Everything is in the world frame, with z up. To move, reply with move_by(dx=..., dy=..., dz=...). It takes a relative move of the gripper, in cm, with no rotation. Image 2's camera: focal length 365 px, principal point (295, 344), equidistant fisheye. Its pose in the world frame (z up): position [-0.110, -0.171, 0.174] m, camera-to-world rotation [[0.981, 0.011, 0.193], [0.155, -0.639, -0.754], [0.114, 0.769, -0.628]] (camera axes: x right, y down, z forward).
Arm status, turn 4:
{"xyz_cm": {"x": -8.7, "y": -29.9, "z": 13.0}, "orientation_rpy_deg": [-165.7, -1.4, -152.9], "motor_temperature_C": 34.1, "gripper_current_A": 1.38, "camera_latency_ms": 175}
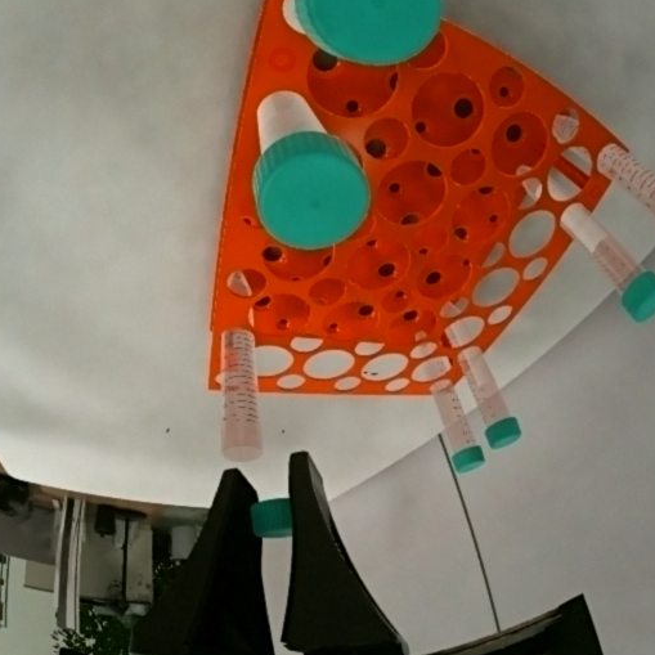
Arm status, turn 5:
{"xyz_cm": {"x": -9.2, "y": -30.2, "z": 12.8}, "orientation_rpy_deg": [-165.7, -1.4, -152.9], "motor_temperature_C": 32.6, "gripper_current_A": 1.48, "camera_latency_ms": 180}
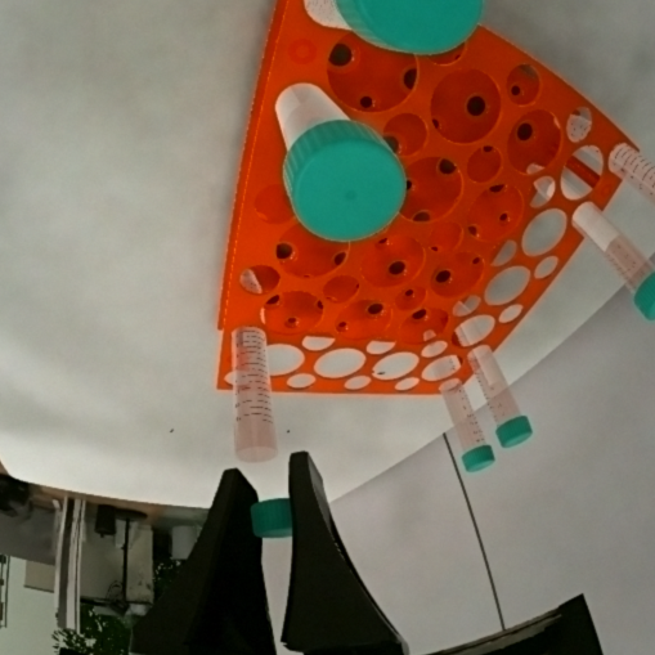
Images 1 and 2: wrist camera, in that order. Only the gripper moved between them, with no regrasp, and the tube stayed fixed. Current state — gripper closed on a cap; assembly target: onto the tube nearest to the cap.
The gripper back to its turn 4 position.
move_by(dx=0.5, dy=0.3, dz=0.2)
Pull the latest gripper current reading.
1.48 A
